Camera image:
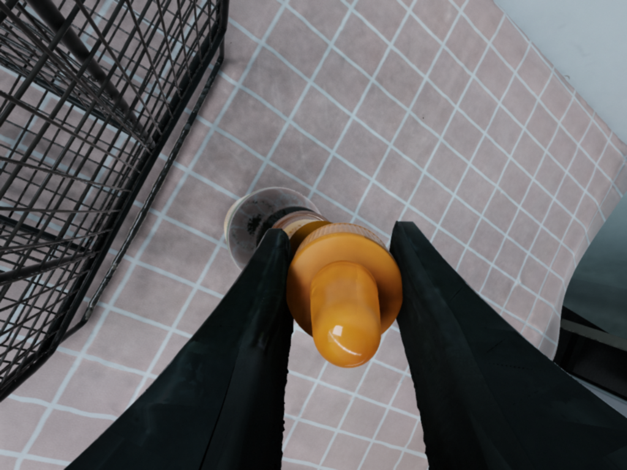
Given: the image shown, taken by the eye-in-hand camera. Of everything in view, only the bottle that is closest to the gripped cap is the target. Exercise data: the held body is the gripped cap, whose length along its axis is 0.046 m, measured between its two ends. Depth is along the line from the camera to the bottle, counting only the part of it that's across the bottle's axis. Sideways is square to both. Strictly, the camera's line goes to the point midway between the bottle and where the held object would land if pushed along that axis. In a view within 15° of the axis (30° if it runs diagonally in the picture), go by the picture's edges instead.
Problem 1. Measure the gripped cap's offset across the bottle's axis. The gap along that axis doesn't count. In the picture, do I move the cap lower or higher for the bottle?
Move it higher in the picture.
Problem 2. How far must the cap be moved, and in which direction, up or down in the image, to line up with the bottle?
0.9 mm up
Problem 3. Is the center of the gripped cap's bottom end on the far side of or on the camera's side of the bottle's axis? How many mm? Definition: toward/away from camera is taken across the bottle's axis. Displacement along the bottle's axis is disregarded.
5.2 mm to the far side
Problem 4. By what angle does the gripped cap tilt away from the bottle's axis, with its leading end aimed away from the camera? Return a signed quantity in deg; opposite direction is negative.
+20.7
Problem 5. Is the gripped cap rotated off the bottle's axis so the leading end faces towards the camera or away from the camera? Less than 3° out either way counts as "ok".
Away
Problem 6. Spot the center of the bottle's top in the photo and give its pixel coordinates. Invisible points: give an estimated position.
[320, 258]
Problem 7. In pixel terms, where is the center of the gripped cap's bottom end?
[341, 272]
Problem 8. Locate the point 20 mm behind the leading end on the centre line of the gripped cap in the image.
[343, 292]
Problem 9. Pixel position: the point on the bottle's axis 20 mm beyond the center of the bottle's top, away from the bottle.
[345, 270]
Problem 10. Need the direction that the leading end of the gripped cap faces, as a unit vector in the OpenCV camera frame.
[0.09, -0.12, 0.99]
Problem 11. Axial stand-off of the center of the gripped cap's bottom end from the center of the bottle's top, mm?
8.6 mm
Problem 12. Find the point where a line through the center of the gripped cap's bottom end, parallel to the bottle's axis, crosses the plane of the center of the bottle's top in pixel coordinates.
[331, 266]
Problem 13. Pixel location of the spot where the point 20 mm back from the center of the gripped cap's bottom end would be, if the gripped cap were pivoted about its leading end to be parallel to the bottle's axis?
[375, 289]
